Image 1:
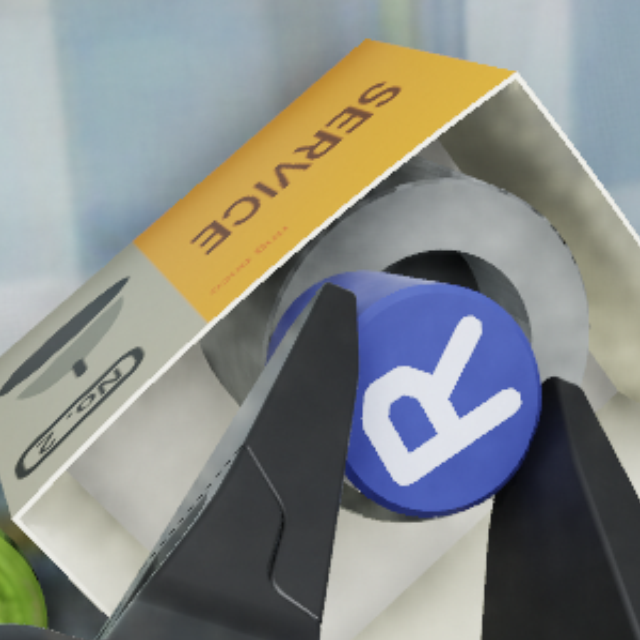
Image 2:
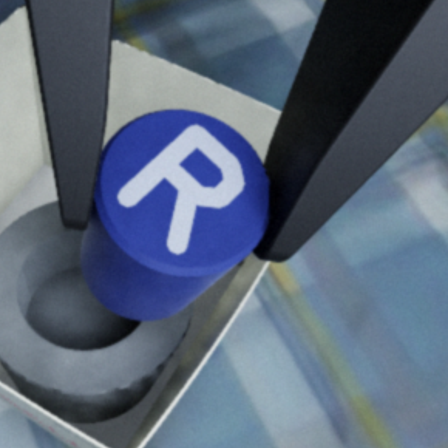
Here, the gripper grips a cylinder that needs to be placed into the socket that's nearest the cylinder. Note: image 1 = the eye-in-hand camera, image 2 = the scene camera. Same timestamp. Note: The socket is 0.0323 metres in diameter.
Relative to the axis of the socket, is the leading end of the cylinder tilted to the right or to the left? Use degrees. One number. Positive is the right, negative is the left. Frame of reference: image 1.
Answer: 2

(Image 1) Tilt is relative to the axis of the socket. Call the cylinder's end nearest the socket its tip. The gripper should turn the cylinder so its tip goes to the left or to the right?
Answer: So the tip goes to the left.

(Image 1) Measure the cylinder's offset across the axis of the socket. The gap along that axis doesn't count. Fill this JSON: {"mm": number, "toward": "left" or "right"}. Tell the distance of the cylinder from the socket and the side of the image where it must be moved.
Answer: {"mm": 13.5, "toward": "right"}

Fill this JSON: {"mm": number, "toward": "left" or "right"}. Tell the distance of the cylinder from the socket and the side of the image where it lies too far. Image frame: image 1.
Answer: {"mm": 13.5, "toward": "left"}

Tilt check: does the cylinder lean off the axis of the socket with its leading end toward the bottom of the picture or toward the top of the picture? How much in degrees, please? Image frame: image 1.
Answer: 10° down
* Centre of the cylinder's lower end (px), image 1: (361, 371)
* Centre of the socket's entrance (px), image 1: (434, 357)
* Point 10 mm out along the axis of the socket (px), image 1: (463, 378)
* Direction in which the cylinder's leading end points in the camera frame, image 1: [-0.32, -0.10, 0.94]
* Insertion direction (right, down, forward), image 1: [-0.37, -0.27, 0.89]
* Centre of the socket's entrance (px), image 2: (83, 287)
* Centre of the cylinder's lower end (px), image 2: (141, 261)
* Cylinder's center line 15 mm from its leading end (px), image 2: (160, 229)
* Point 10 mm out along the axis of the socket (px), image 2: (83, 264)
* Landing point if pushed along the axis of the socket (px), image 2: (138, 274)
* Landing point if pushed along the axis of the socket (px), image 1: (347, 359)
